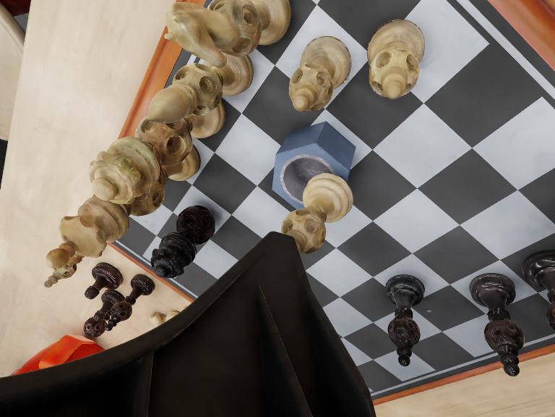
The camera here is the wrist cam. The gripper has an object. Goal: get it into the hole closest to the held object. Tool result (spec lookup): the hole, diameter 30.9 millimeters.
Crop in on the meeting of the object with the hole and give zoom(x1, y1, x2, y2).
zoom(200, 120, 400, 320)
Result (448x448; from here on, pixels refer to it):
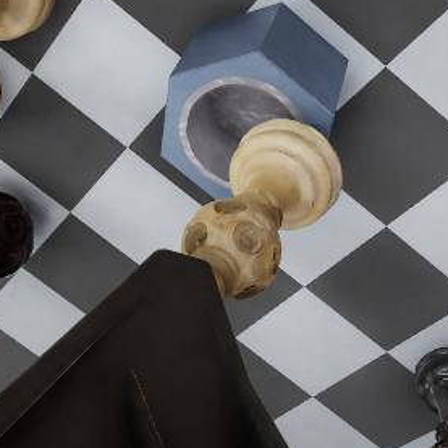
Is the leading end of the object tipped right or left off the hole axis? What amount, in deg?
Right, 11°
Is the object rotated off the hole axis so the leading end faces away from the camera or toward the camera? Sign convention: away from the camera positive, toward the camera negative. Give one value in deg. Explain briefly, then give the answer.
Leading end at (288, 170)
50 mm back along its center line: (213, 266)
If it were straight, that would be at (248, 299)
The difference has a component of 15.3 px toward the camera
At about 3.54 px/mm, that's 15.3 / 3.54 = 4.3 mm
Its rear end leans asin(4.3 / 50) = 5° that way, so its leading end points away from the camera
Final answer: 5
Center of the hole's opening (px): (242, 137)
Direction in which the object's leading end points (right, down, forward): [0.43, -0.42, 0.80]
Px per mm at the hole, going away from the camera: 3.2
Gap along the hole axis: 6.7 mm
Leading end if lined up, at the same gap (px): (236, 150)
